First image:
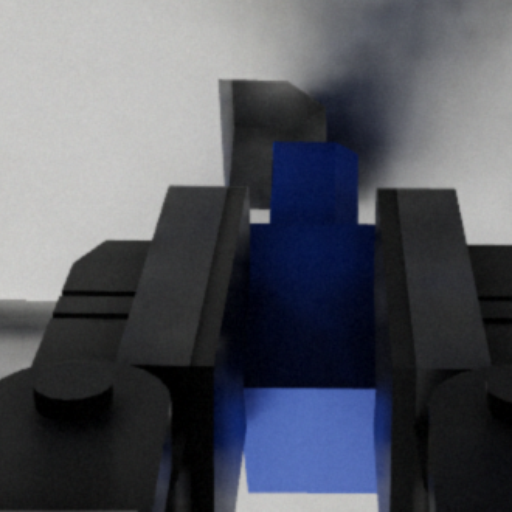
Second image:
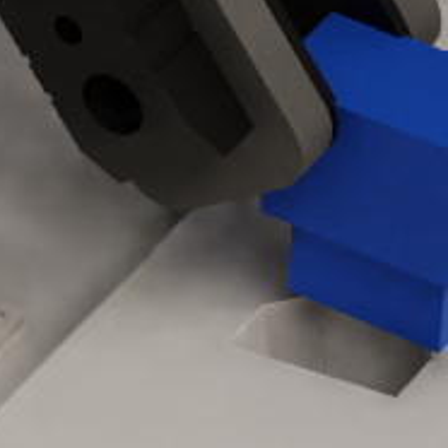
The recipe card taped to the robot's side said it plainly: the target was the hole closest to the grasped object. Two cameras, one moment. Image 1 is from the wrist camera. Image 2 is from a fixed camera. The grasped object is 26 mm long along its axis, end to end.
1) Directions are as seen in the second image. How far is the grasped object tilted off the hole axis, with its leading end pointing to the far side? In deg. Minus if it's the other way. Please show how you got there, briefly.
Leading end at (384, 297)
20 mm back along its center line: (395, 134)
If it were straight, that would be at (368, 127)
The difference has a component of 8.9 px to the near side
At about 6.32 px/mm, that's 8.9 / 6.32 = 1.4 mm
Its rear end leans asin(1.4 / 20) = 4° that way, so its leading end points to the far side
Answer: 4
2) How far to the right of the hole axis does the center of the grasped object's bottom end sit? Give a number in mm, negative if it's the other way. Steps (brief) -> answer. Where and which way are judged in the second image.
Leading end at (384, 297), hole at (338, 338)
Gap along the axis ≈ 2.9 mm
Pushed straight in, it lands at (386, 321)
Its miss has a component of 49.9 px right
Scale that way ≈ 10.63 px/mm
Offset = 49.9 / 10.63 = 4.7 mm
Answer: 4.7
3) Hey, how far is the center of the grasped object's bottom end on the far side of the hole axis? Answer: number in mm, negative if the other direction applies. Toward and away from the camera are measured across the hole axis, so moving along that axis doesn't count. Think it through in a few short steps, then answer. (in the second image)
The second image: leading end at (384, 297), hole at (338, 338)
The first image: leading end at (317, 189), hole at (274, 147)
Let g be the gap along the axis, d the offset away from the second image's camera, and s the offset to the right in the second image
s ≈ 4.7 mm
In the second image it looks 3.4 mm out along the axis: 0.78 g + 0.62 d = 3.4
In the first image it looks 3.8 mm out along the axis: 0.74 g - 0.41 d + 0.53 s = 3.8
Solving: g = 2.8 mm, d = 1.9 mm
Answer: 1.9
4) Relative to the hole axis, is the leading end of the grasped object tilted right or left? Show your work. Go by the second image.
Leading end at (384, 297)
20 mm back along its center line: (395, 134)
If it were straight, that would be at (368, 127)
The difference has a component of 26.6 px right
At about 11.05 px/mm, that's 26.6 / 11.05 = 2.4 mm
Its rear end leans asin(2.4 / 20) = 7° that way, so its leading end points left
Answer: left
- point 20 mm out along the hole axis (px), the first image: (263, 315)
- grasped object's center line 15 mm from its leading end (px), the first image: (314, 328)
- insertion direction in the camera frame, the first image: [0.02, -0.65, 0.76]
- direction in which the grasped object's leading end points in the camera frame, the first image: [0.01, -0.75, 0.66]
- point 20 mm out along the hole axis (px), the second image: (320, 169)
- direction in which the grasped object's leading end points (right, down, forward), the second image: [0.06, 0.73, 0.68]
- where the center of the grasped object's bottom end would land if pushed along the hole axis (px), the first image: (318, 167)
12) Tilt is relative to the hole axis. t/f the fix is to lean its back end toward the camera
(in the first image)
true
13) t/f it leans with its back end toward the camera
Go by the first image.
false
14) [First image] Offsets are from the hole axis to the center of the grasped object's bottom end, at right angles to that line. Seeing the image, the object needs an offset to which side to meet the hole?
The left
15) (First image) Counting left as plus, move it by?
4.4 mm
